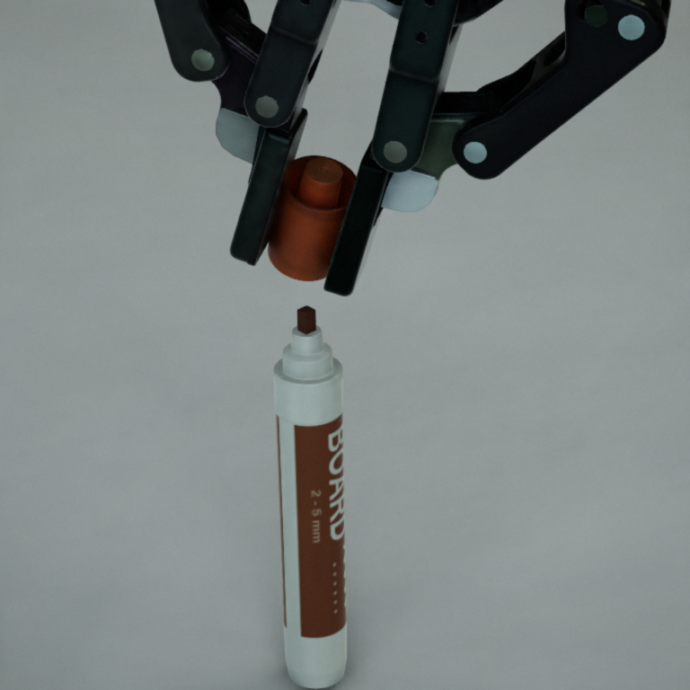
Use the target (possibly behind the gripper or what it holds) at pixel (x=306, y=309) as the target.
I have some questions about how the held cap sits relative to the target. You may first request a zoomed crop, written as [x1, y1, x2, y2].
[180, 100, 410, 330]
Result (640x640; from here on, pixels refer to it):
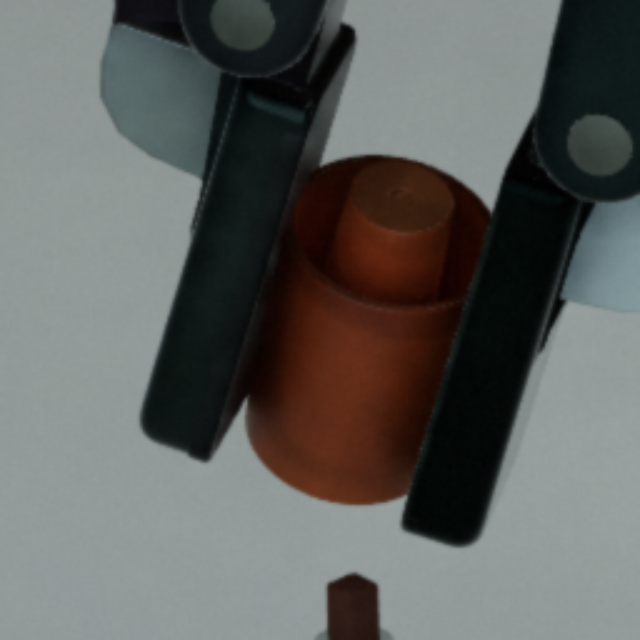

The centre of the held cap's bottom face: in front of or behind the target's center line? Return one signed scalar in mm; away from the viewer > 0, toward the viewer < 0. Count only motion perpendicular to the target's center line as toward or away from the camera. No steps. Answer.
0

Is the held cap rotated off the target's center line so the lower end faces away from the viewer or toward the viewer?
away
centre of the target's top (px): (352, 582)
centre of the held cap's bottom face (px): (343, 433)
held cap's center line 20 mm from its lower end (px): (382, 278)
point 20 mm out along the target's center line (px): (346, 385)
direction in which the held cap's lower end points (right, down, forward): [-0.18, 0.66, 0.73]
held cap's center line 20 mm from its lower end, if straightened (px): (337, 230)
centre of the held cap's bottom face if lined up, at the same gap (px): (348, 433)
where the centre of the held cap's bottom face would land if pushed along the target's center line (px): (347, 582)
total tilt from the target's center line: 23.0 deg
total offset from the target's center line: 0 mm
